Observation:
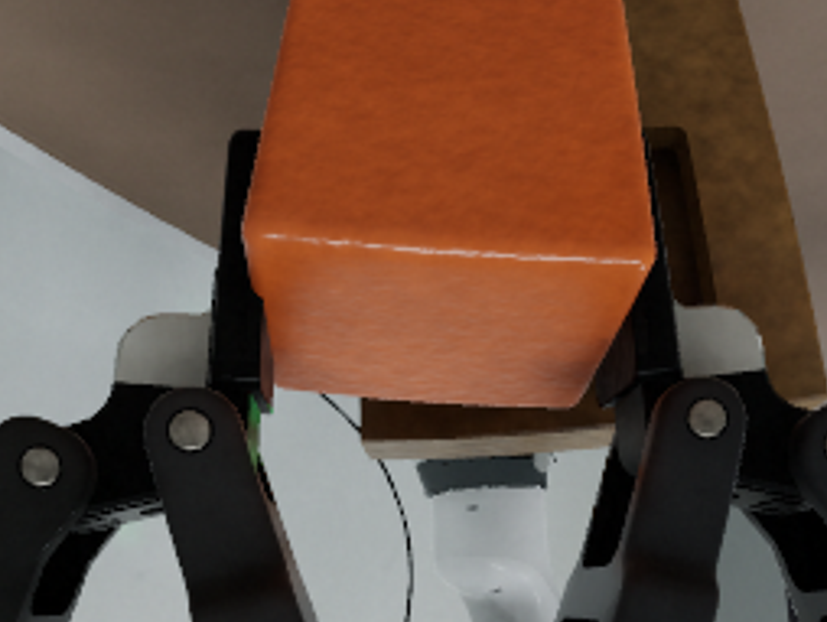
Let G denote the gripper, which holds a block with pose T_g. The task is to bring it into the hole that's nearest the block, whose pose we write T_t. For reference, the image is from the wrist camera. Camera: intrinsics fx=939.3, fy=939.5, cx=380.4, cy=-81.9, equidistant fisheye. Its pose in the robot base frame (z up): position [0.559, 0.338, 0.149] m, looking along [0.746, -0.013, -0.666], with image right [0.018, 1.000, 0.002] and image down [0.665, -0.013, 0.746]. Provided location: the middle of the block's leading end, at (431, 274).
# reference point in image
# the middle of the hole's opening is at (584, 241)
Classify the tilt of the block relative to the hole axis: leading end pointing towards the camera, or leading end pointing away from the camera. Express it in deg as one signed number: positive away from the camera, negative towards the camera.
-10
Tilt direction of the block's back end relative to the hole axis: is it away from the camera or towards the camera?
Away
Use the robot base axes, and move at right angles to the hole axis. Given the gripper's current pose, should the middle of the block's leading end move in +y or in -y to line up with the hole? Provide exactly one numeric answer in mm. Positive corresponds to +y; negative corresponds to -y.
30.8
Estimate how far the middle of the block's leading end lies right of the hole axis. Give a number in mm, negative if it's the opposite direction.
-27.0
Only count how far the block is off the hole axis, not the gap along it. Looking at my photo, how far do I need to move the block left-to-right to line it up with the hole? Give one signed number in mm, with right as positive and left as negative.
+27.0 mm
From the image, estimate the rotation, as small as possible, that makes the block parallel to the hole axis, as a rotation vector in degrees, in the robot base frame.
[0, 9, 6]
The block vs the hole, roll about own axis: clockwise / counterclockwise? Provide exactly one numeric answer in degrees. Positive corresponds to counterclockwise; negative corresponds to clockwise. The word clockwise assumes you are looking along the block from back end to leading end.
-5
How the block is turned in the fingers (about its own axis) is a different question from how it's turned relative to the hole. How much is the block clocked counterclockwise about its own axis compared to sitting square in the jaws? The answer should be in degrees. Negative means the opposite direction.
-5
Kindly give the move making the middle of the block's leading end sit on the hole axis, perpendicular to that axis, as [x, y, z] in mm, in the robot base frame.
[-1.6, 30.8, -15.0]
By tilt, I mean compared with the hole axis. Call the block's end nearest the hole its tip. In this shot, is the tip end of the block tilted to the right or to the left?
It's tilted to the left.
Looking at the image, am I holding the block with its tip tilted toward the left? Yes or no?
Yes
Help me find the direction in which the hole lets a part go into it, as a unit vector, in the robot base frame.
[1.00, 0.05, 0.00]
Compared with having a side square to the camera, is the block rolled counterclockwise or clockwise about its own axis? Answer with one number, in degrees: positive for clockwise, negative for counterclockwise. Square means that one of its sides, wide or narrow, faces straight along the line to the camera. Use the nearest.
-4
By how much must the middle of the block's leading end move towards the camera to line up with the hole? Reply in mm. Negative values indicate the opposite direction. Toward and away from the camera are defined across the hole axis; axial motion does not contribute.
-21.2
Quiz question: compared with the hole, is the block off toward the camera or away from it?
Toward it
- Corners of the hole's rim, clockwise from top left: (454, 140), (685, 124), (724, 347), (464, 370)
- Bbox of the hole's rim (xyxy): [454, 124, 724, 370]
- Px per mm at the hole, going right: 4.9
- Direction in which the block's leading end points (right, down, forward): [-0.03, 0.77, 0.63]
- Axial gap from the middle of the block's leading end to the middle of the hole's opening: 27.1 mm
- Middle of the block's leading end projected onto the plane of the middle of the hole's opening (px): (434, 320)
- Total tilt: 11 degrees
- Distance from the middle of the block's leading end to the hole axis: 34.3 mm
